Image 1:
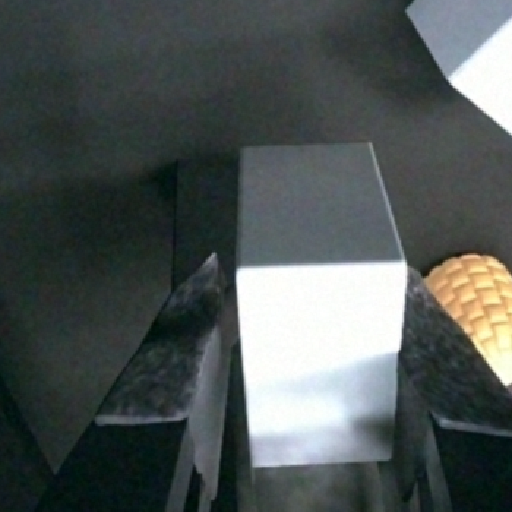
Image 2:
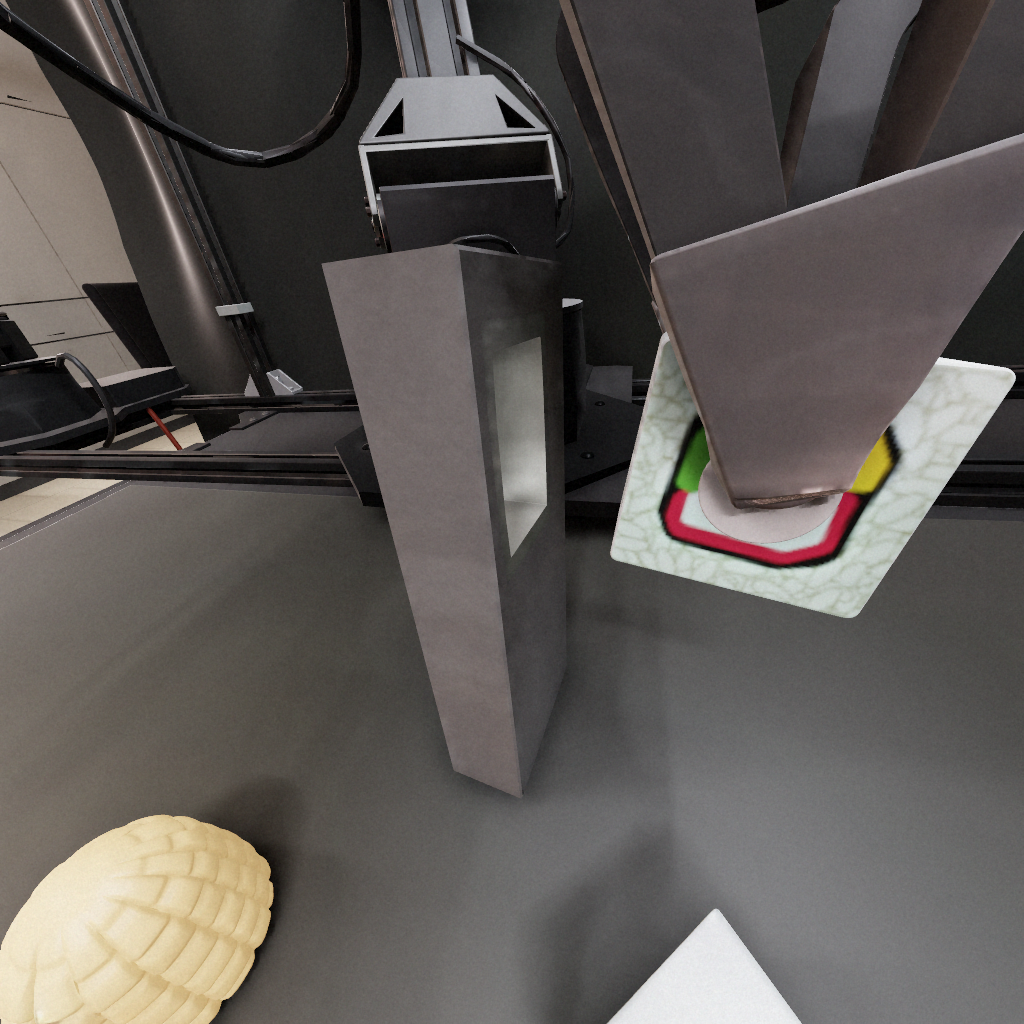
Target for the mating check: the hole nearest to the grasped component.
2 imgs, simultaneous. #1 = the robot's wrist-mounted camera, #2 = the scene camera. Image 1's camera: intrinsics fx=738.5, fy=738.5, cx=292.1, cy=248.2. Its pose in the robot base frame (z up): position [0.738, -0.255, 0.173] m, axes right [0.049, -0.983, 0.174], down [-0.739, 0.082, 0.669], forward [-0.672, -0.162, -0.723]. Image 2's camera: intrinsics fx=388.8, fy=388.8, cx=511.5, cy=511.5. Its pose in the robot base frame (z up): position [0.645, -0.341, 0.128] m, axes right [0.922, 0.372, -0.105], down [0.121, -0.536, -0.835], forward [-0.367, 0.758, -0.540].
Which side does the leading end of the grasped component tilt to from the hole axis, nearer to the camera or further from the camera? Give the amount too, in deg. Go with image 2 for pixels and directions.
6° nearer
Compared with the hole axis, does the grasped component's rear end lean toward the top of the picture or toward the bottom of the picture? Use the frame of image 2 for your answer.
Down
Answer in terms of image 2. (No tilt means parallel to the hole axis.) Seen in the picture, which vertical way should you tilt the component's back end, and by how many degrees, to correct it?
Up, 7°
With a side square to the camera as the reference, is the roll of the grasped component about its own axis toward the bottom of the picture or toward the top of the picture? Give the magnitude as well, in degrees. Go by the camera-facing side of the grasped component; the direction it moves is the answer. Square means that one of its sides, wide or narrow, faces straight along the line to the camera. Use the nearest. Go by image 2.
16° down
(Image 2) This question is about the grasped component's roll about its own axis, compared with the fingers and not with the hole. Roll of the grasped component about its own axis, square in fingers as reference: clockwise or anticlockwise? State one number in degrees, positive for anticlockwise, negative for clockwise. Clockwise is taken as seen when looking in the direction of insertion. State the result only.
3
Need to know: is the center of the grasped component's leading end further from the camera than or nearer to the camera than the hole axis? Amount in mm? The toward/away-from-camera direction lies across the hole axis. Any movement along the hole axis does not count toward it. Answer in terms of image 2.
1 mm further
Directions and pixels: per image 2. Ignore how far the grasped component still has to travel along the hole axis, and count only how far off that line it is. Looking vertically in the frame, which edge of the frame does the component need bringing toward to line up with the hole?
The bottom edge
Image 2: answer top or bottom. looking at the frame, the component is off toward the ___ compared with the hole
top
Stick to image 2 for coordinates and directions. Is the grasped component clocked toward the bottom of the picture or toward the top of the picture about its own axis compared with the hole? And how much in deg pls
3° up
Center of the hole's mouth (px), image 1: [311, 442]
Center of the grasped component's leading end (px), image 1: [313, 384]
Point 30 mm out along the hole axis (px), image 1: [324, 336]
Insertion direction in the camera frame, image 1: [-0.05, 0.74, 0.67]
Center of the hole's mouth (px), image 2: [525, 447]
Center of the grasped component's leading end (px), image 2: [635, 443]
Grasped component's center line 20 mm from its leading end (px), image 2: [765, 465]
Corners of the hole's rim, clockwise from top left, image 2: [490, 353], [541, 336], [547, 504], [509, 559]
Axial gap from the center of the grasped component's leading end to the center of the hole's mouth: 20 mm
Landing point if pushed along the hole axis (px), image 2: [527, 437]
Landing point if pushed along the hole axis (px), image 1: [306, 450]
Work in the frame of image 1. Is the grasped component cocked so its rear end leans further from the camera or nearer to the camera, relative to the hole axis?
Further
